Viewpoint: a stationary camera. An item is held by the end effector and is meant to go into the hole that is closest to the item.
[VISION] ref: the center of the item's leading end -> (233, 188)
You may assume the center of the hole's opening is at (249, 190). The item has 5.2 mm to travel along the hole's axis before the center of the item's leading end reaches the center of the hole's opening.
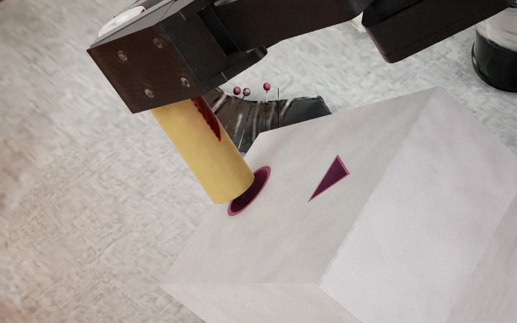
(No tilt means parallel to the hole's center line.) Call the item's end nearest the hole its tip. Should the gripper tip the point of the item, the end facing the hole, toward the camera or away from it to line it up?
Toward the camera
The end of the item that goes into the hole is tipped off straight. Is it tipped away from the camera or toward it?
away
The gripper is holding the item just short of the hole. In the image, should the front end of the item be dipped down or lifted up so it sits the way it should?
up
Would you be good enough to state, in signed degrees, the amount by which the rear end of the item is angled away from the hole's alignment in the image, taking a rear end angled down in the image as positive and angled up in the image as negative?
-16°
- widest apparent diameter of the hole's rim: 54 px
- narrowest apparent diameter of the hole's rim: 17 px
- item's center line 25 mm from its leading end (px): (195, 132)
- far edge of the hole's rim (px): (242, 185)
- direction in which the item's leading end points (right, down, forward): [0.51, 0.78, 0.37]
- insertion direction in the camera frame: [0.73, 0.61, 0.30]
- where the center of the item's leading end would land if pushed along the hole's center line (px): (244, 197)
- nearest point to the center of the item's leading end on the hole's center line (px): (238, 181)
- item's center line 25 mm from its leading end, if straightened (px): (179, 144)
